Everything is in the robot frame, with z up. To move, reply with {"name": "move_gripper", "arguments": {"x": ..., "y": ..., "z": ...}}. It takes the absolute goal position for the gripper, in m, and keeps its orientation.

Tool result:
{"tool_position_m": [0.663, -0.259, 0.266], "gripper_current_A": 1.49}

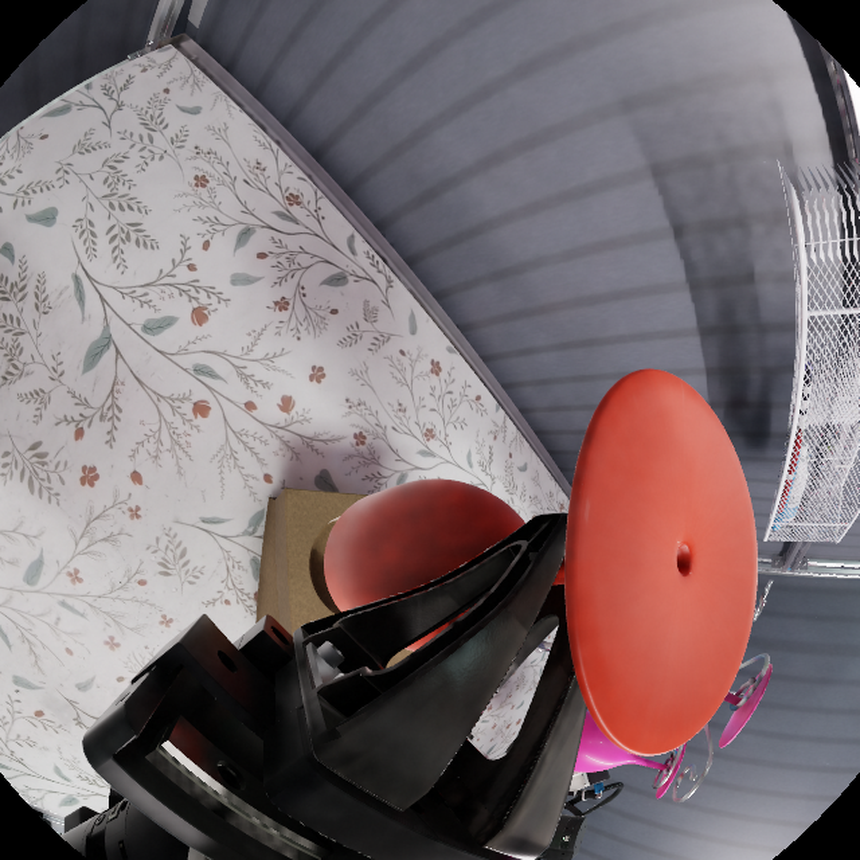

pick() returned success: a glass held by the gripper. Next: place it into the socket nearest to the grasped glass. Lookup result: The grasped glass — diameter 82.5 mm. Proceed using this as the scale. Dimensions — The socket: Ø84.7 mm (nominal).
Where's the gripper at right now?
[0.663, -0.259, 0.266]

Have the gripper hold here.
{"name": "move_gripper", "arguments": {"x": 0.663, "y": -0.259, "z": 0.266}}
